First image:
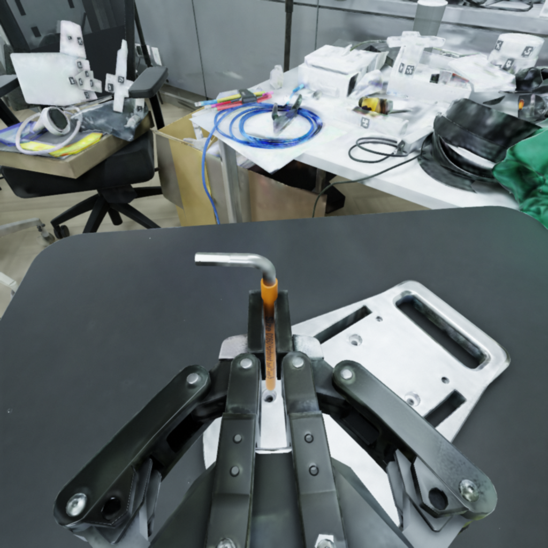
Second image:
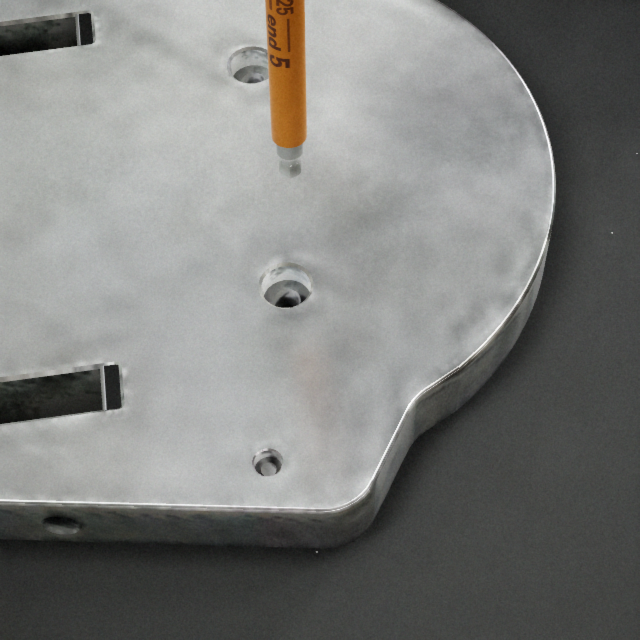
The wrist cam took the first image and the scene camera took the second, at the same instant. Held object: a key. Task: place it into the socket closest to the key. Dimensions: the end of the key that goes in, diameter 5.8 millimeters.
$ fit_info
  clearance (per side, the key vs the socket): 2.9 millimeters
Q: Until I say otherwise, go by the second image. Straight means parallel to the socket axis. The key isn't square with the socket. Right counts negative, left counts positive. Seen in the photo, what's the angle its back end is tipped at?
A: -2°

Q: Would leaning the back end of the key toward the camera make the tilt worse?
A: No

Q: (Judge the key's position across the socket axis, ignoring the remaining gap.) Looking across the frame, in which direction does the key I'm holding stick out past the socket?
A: To the right.

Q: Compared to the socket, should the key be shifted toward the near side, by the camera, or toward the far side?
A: Toward the near side, 9.4 mm.

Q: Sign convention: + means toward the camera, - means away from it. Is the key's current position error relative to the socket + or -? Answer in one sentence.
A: The error is -.

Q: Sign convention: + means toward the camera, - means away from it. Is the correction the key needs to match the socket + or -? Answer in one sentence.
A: The correction is +.
